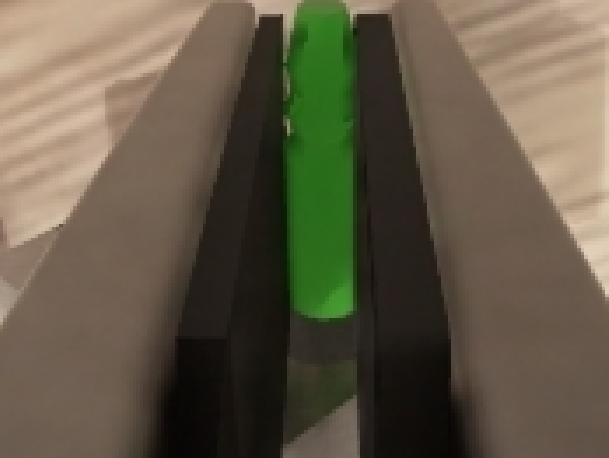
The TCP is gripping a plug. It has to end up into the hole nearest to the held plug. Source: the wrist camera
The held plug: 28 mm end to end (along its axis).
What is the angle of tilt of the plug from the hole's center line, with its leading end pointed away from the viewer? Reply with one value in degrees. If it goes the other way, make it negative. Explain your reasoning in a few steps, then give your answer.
If it were straight, the plug would be seen about 55° from end-on
It's seen about 54° from end-on
Its back end leans 55 - 54 = 1° toward the viewer, so its leading end points away from the viewer
Final answer: 1

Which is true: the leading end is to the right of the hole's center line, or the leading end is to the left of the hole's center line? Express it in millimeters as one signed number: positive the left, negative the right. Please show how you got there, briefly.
Leading end at [326, 297], hole at [326, 334]
Gap along the axis ≈ 4.2 mm
Pushed straight in, it lands at [329, 333]
Its miss has a component of 4.0 px to the right
Scale that way ≈ 10.69 px/mm
Offset = 4.0 / 10.69 = 0.4 mm
Final answer: -0.4
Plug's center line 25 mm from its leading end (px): [322, 41]
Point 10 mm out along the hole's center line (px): [316, 244]
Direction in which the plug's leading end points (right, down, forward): [-0.03, 0.87, 0.50]
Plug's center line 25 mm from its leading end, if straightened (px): [300, 40]
